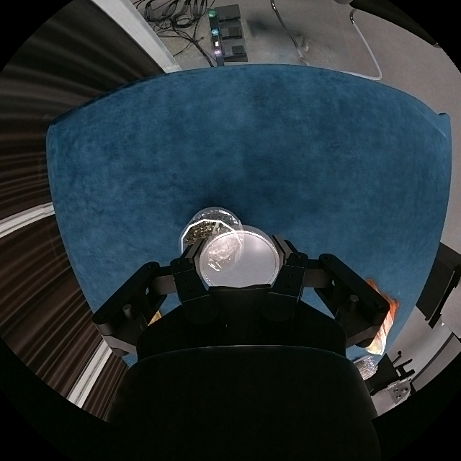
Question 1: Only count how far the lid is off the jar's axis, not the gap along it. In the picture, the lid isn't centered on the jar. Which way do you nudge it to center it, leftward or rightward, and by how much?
Leftward, 23.4 mm
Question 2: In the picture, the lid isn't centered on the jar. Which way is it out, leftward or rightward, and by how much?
Rightward, 23.4 mm
